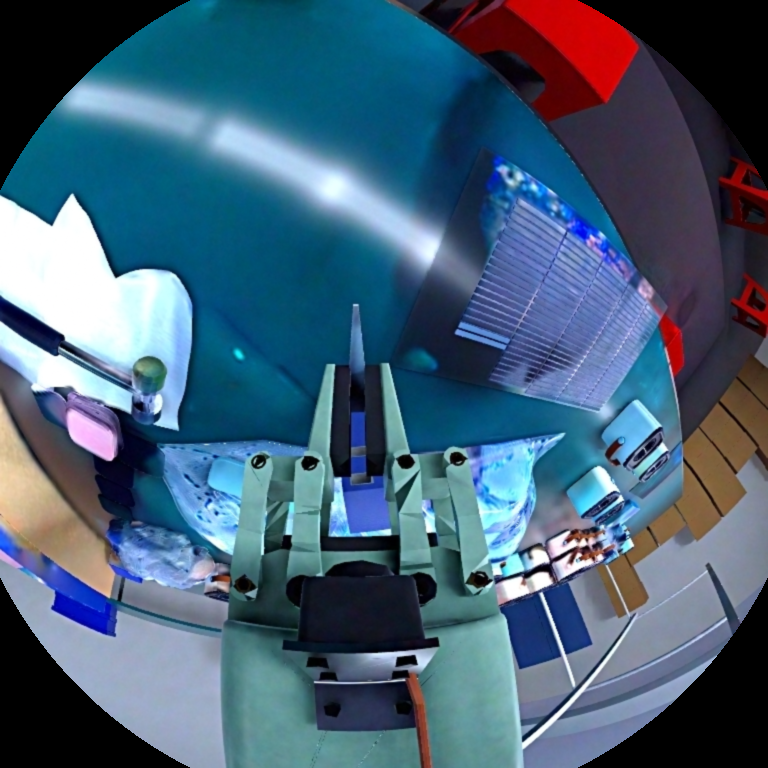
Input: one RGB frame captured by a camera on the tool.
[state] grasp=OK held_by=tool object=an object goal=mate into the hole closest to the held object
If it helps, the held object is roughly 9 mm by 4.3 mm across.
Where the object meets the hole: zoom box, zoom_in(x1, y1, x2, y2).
zoom_in(280, 340, 430, 490)
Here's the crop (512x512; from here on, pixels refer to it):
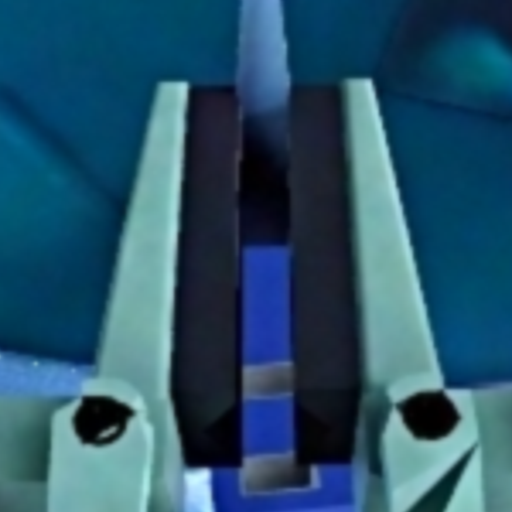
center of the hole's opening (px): (265,381)
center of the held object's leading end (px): (267,239)
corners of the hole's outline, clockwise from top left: (232,369), (294,363), (299,392), (235,399)
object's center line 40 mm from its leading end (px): (261,25)
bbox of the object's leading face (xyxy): [242, 230, 292, 247]
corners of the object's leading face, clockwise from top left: (242,231), (292,230), (292,246), (242,247)
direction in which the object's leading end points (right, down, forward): [-0.03, 0.79, 0.61]
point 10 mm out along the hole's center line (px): (263,346)
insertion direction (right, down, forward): [-0.02, 0.79, 0.61]
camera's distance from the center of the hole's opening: 19.3 cm
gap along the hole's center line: 38 mm
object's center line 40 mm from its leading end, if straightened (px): (258,25)
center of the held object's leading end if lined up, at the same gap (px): (256,232)
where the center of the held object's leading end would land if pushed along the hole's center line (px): (275,387)

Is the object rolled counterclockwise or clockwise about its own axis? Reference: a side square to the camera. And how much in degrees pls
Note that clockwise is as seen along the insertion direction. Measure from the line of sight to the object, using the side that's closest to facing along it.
clockwise, 1 deg

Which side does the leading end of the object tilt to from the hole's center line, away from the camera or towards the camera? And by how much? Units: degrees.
0 deg
